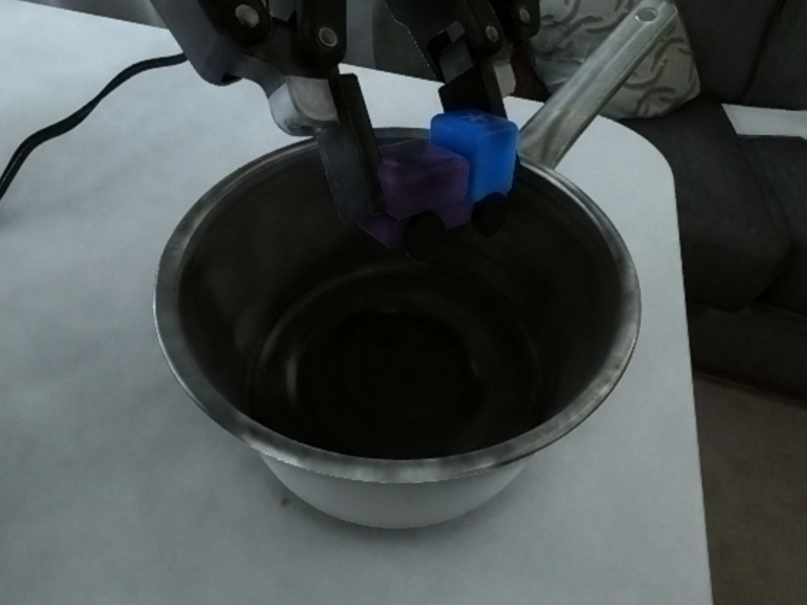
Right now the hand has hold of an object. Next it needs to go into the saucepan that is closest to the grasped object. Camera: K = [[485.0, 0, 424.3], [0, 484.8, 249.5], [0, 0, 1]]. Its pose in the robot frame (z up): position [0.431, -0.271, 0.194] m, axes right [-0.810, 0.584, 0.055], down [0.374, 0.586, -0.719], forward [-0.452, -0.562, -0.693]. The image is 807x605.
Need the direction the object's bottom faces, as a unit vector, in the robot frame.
[0.14, 0.19, -0.97]
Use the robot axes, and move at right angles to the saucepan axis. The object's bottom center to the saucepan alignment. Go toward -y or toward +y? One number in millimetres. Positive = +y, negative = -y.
-8.5
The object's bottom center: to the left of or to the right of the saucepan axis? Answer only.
Right
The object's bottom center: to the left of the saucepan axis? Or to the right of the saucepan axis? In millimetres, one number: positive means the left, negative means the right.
-9.9
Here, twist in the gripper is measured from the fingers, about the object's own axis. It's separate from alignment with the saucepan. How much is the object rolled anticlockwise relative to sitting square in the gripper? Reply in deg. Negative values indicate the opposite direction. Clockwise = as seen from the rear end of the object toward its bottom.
+1
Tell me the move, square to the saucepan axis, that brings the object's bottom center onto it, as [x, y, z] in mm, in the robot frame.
[5.9, -8.5, 0.0]
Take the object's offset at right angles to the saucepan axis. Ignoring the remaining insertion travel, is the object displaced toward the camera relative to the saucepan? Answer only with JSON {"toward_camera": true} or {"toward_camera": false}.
{"toward_camera": true}
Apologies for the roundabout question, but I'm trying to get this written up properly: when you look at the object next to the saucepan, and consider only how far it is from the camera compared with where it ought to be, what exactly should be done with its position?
Move it farther from the camera
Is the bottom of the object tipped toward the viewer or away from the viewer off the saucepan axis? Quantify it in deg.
Toward, 14°
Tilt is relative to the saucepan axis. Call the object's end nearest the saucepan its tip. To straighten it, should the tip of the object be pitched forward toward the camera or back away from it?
The tip should be pitched back away from the camera.
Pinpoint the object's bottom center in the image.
[435, 232]
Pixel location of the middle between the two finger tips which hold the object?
[438, 203]
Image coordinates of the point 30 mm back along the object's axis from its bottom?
[441, 141]
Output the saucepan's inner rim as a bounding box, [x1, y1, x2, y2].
[170, 131, 626, 458]
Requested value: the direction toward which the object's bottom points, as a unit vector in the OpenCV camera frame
[-0.05, 0.86, 0.50]
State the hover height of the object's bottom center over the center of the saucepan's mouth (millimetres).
8.4 mm
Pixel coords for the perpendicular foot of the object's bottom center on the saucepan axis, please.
[405, 224]
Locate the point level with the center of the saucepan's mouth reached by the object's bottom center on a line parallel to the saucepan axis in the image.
[433, 251]
